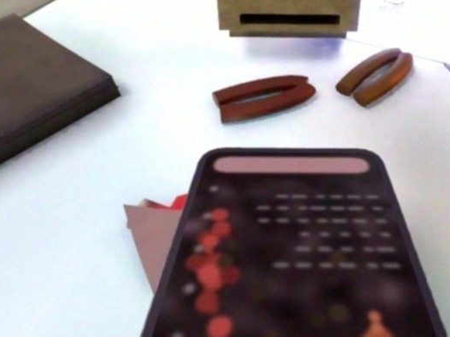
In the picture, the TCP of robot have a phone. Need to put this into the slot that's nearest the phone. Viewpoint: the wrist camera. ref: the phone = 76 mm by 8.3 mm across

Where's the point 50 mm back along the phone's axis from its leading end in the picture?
(292, 242)

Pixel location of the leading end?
(290, 154)

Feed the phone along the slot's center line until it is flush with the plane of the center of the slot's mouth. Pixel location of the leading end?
(289, 19)

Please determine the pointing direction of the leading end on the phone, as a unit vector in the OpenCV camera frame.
[0.00, -0.42, 0.91]

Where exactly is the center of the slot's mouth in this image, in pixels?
(289, 20)

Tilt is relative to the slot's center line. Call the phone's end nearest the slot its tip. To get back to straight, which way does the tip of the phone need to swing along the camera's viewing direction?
Toward the camera

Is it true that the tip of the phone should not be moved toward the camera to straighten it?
No

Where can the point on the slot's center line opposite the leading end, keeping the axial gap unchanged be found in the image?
(291, 154)

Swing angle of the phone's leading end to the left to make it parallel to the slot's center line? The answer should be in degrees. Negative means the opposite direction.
0

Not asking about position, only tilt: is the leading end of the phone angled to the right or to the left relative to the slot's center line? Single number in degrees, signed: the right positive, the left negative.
0

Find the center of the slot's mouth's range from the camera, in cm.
32.3 cm

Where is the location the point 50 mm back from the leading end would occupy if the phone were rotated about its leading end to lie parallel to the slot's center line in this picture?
(291, 251)
